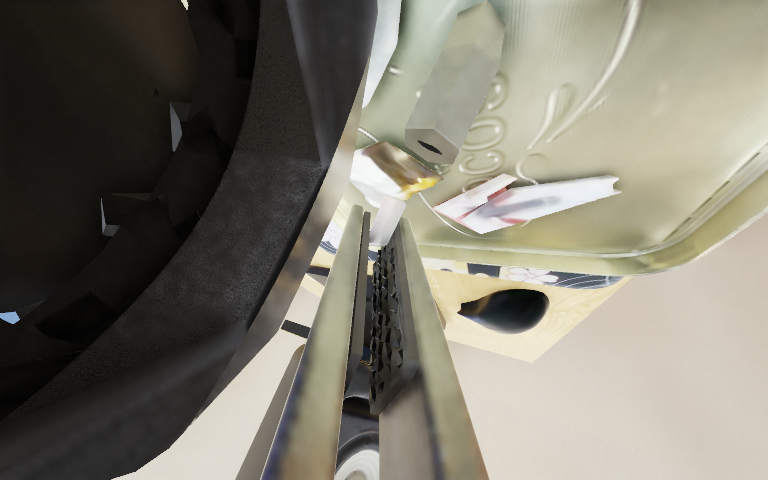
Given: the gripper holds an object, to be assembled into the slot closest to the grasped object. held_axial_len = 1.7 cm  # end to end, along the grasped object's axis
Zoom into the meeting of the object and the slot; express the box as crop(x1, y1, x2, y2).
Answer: crop(320, 120, 490, 290)
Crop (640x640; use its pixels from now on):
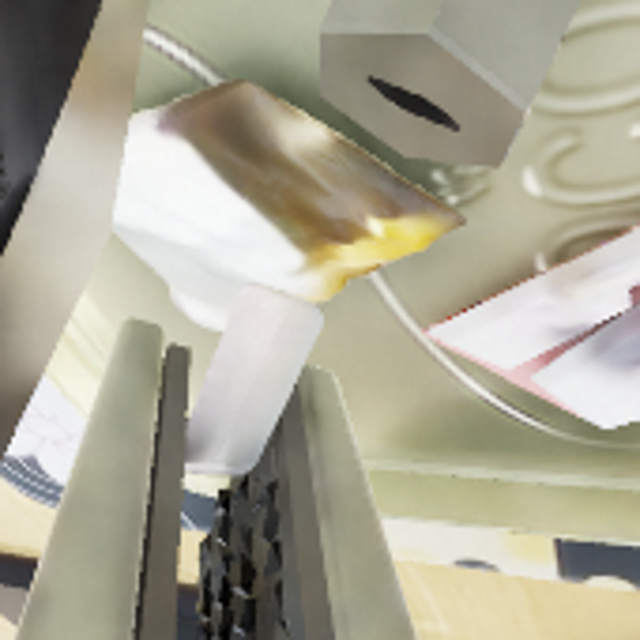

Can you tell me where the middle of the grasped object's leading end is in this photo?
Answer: (288, 292)

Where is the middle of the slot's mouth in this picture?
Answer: (414, 104)

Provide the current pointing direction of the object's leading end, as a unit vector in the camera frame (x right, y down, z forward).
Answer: [0.41, -0.89, -0.20]

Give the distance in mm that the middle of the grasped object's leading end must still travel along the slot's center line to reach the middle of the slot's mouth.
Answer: 16.5 mm

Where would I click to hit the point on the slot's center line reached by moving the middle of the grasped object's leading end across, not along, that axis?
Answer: (321, 297)

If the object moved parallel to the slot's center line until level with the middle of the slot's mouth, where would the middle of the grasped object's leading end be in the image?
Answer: (377, 107)

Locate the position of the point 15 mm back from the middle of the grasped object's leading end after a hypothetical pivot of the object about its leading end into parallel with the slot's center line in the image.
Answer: (206, 462)

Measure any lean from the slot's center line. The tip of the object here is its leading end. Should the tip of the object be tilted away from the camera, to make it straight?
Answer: Yes

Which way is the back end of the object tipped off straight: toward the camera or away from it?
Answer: The back end is tipped away from the camera.

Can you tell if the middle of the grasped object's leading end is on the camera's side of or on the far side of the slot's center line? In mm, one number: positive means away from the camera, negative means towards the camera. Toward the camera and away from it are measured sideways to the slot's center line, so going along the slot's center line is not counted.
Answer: 3.2

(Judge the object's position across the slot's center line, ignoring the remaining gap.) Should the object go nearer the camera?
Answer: Yes
